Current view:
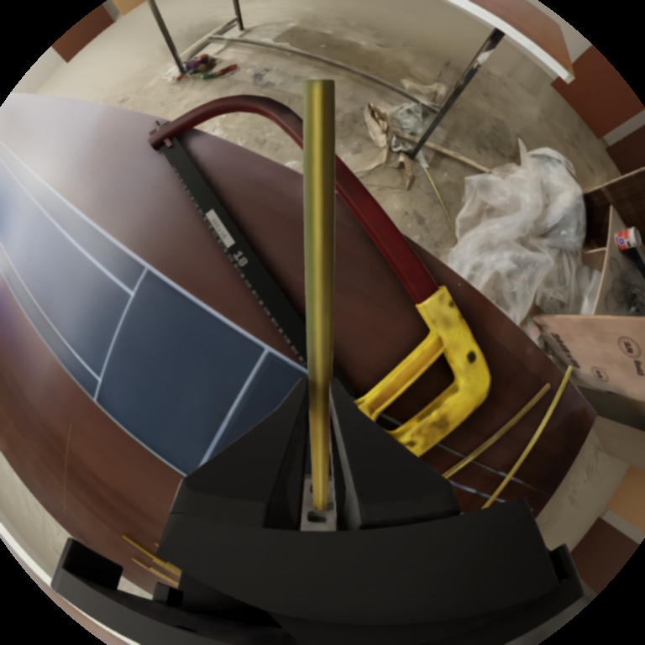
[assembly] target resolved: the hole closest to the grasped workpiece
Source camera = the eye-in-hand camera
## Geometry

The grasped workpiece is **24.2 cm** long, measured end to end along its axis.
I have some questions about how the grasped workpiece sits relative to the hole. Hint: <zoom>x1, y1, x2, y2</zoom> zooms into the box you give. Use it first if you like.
<zoom>270, 460, 370, 560</zoom>
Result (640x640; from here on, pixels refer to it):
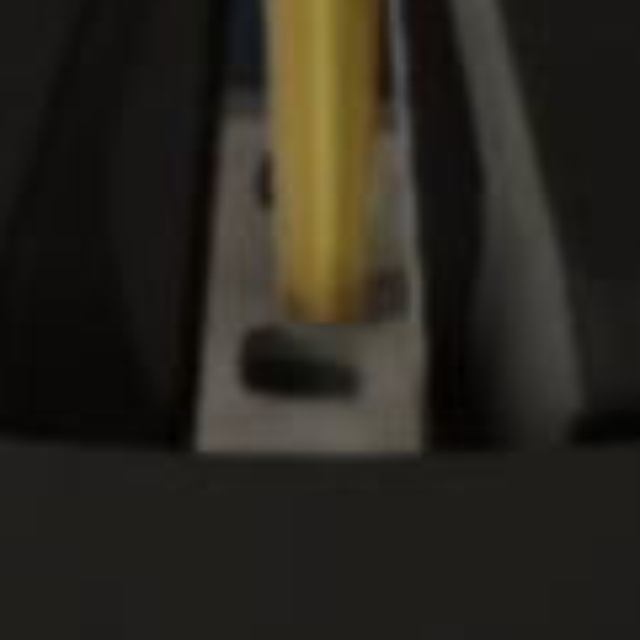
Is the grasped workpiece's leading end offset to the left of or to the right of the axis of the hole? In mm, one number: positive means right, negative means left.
+0.2
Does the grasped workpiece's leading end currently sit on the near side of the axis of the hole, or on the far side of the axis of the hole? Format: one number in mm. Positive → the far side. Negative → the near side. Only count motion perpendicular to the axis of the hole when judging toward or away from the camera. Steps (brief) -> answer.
Leading end at (321, 305), hole at (305, 361)
Gap along the axis ≈ 2.1 mm
Pushed straight in, it lands at (319, 312)
Its miss has a component of 51.7 px to the far side
Scale that way ≈ 7.07 px/mm
Offset = 51.7 / 7.07 = 7.3 mm
Final answer: +7.3
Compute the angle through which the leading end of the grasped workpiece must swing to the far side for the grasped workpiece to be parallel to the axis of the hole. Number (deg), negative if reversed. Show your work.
Leading end at (321, 305)
50 mm back along its center line: (319, 104)
If it were straight, that would be at (373, 92)
The difference has a component of 22.2 px to the near side
At about 8.18 px/mm, that's 22.2 / 8.18 = 2.7 mm
Its back end leans asin(2.7 / 50) = 3° that way, so its leading end points to the far side
Final answer: -3
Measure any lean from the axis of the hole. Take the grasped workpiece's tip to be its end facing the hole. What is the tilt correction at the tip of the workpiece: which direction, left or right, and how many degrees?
Left, 6°
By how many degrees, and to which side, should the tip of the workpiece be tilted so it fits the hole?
6° to the left
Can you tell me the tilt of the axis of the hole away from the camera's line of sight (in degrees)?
25
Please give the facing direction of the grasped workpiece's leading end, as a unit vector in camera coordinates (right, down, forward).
[0.00, 0.90, 0.44]
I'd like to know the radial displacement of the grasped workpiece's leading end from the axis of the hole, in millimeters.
7.3
